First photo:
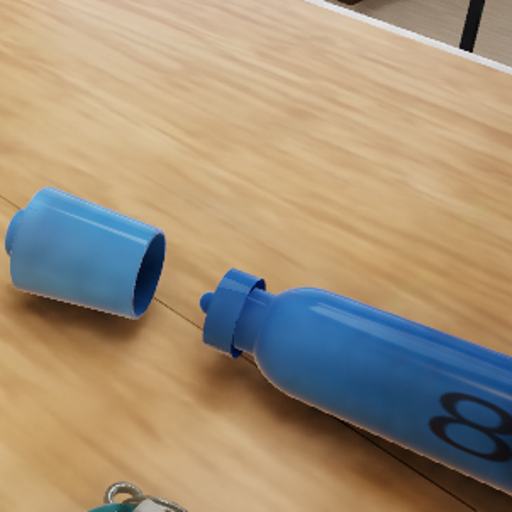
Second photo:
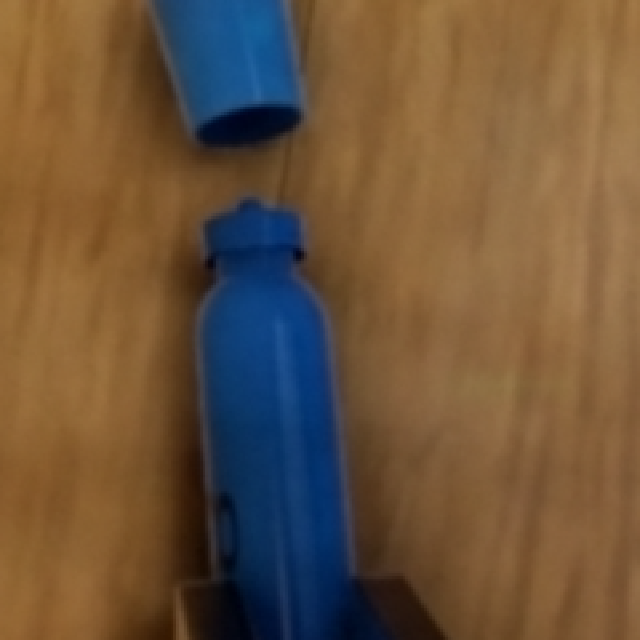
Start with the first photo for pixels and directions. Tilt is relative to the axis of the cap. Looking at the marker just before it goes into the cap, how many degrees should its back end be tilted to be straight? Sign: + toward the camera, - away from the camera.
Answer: -4.4°

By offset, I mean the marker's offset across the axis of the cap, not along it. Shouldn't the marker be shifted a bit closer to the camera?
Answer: No

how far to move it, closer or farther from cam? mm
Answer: farther, 2 mm

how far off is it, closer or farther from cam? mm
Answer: closer, 2 mm

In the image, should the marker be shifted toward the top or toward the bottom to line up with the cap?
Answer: Toward the top

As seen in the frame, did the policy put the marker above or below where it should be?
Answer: Below

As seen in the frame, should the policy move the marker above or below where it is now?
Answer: Above

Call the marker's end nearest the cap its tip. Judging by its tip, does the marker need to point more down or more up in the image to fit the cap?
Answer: down

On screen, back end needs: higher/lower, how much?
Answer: Higher, 4.0°
